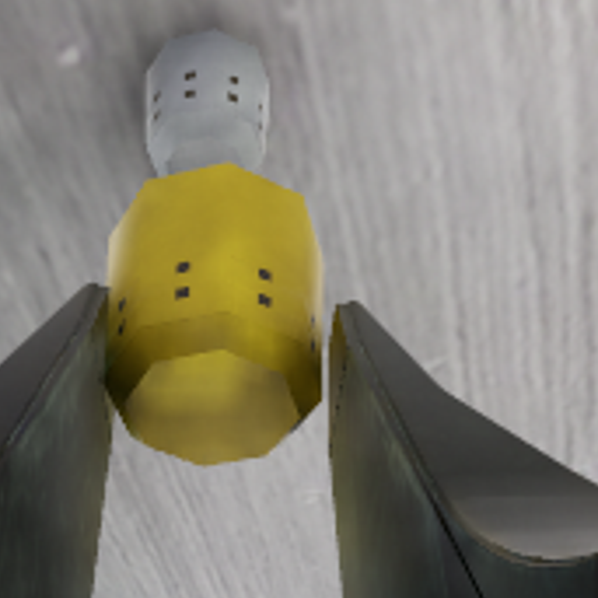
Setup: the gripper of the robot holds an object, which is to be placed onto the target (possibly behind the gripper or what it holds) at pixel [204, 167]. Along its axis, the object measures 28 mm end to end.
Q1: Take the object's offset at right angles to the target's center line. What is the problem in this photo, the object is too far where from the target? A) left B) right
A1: B
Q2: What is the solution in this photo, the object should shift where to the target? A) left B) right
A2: A
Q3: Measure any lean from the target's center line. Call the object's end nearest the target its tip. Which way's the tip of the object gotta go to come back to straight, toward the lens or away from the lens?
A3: Toward
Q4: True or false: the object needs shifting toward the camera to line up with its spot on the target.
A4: False
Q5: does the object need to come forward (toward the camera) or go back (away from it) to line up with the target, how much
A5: back, 4.2 mm
